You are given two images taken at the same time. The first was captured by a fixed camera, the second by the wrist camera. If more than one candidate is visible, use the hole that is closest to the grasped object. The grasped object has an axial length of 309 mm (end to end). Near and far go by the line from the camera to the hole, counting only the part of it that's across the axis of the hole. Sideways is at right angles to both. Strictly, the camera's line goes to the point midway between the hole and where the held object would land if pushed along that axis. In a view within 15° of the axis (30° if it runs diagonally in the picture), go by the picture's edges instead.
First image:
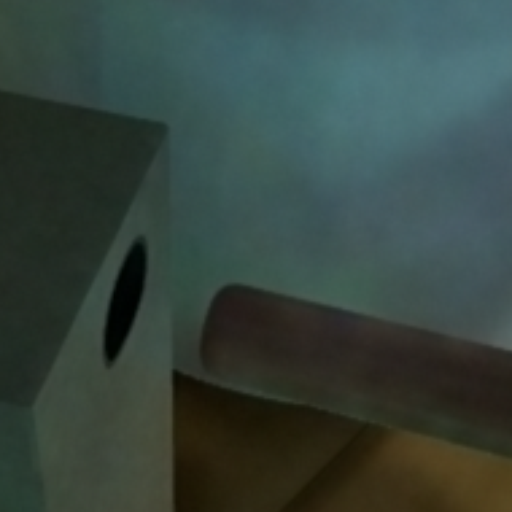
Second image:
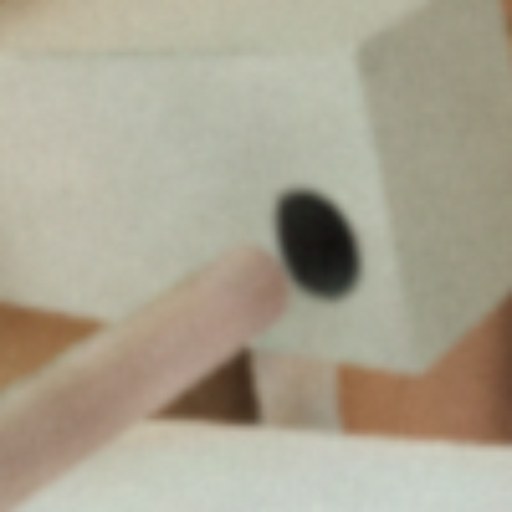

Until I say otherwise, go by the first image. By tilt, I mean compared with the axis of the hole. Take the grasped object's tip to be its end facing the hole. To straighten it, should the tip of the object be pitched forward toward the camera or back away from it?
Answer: The tip should be pitched back away from the camera.
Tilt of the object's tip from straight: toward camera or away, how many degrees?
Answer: Toward, 6°
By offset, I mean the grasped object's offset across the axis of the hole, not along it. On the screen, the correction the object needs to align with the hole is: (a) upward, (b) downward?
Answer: (a) upward
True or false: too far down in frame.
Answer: True
